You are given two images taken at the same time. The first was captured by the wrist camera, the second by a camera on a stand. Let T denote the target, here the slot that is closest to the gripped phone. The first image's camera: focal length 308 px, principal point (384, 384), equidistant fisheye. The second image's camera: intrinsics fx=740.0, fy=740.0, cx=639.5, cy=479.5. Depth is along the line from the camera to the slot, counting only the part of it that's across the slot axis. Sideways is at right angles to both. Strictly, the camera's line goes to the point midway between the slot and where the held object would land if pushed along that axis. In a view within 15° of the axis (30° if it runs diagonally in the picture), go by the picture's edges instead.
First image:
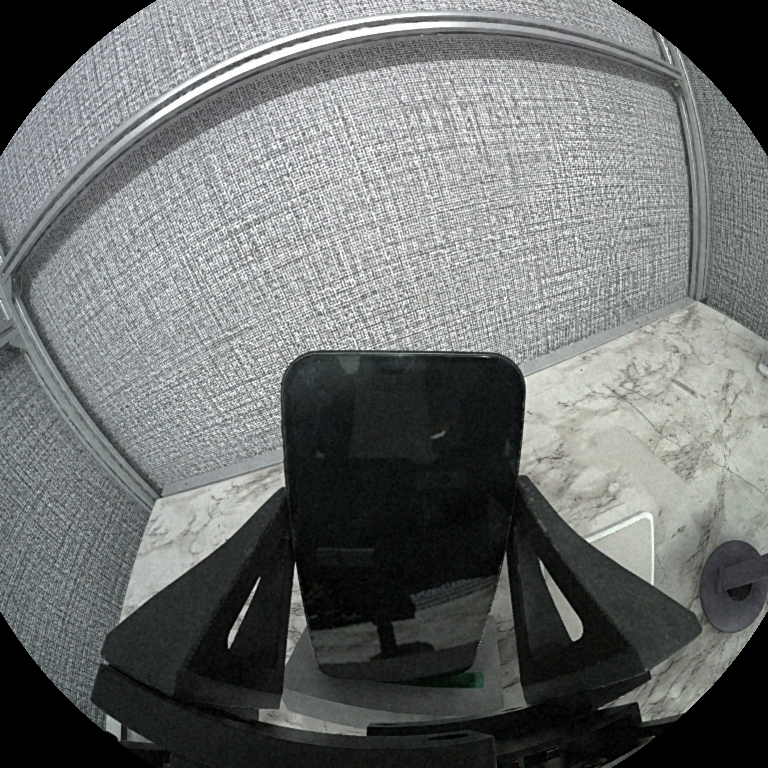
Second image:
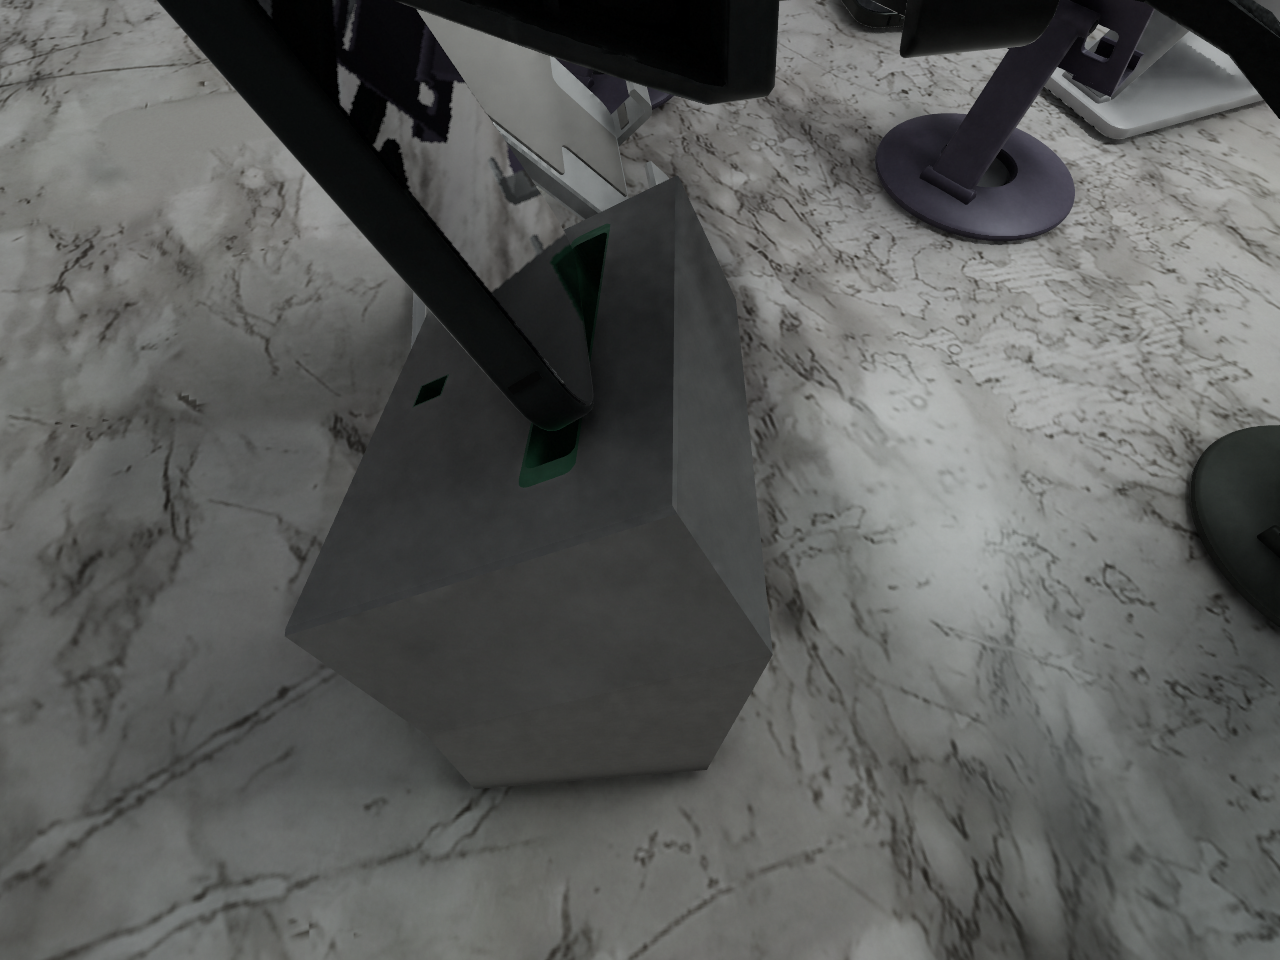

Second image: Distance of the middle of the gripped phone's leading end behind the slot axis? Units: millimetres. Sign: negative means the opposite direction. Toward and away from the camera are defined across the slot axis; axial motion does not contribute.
-1.7

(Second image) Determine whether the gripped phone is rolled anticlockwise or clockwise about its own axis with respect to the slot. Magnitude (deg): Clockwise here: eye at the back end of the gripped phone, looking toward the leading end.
anticlockwise, 10 deg

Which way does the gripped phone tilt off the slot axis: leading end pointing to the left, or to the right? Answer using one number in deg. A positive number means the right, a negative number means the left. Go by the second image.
3

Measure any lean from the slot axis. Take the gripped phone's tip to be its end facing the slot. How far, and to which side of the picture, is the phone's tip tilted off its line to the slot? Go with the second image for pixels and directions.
3° to the right
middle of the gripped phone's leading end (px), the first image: (395, 675)
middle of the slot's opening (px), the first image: (399, 676)
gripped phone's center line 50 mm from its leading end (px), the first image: (398, 613)
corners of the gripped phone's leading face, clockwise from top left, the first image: (333, 668), (456, 665), (458, 677), (331, 679)
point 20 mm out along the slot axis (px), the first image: (401, 658)
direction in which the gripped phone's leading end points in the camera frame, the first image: [-0.01, 1.00, 0.08]
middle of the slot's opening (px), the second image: (572, 329)
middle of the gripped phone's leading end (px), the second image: (570, 332)
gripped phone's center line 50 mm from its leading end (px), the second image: (375, 75)
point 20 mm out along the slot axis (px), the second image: (513, 239)
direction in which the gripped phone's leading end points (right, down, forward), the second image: [0.50, 0.62, 0.61]
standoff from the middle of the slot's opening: 0.7 mm
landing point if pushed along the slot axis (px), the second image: (571, 335)
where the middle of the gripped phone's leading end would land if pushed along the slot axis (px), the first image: (395, 676)
